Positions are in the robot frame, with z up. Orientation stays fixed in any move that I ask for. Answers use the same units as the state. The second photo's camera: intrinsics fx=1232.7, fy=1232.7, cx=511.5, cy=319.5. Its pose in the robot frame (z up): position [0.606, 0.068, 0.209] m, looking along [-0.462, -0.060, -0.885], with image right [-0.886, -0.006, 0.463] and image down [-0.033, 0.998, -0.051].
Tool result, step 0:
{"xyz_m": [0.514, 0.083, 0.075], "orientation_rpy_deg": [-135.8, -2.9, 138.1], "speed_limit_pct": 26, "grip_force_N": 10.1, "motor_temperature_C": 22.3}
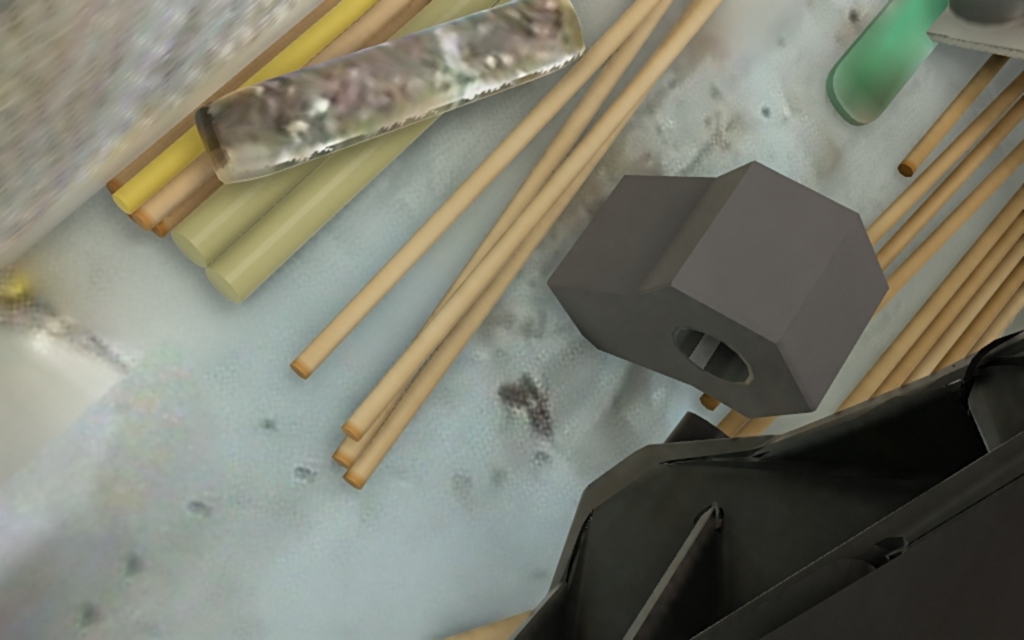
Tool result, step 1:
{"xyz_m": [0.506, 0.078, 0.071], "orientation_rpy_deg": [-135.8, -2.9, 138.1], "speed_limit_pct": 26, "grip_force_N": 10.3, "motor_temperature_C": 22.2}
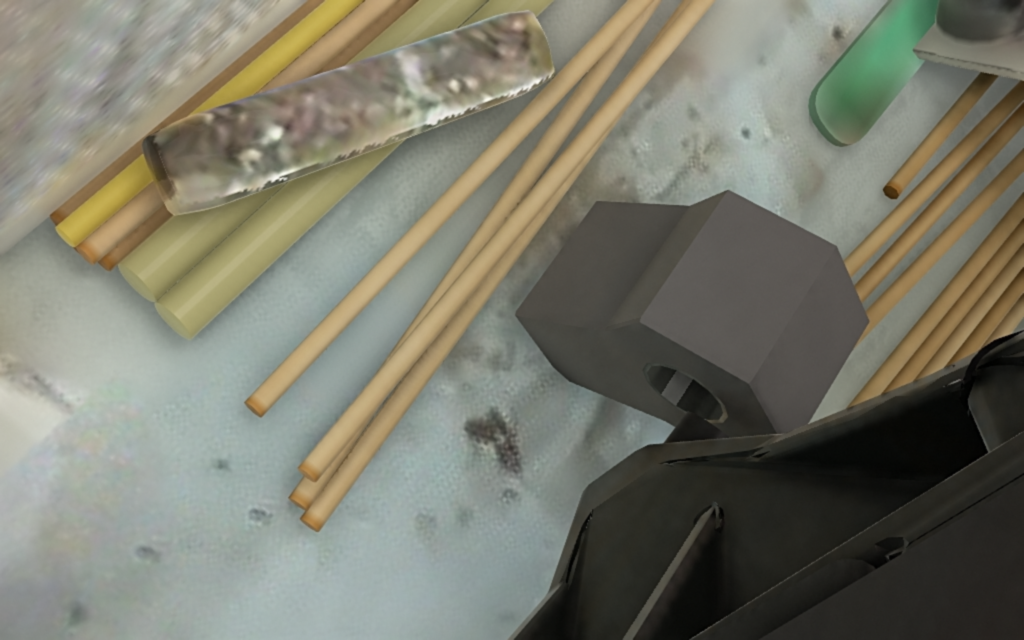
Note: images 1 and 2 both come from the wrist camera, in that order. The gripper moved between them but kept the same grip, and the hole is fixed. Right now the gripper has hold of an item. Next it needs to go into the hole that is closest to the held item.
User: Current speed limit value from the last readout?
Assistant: 26%
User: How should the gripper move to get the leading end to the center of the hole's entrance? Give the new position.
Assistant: [0.507, 0.072, 0.064]
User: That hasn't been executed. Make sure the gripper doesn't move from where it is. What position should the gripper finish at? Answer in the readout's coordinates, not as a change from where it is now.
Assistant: [0.506, 0.078, 0.071]
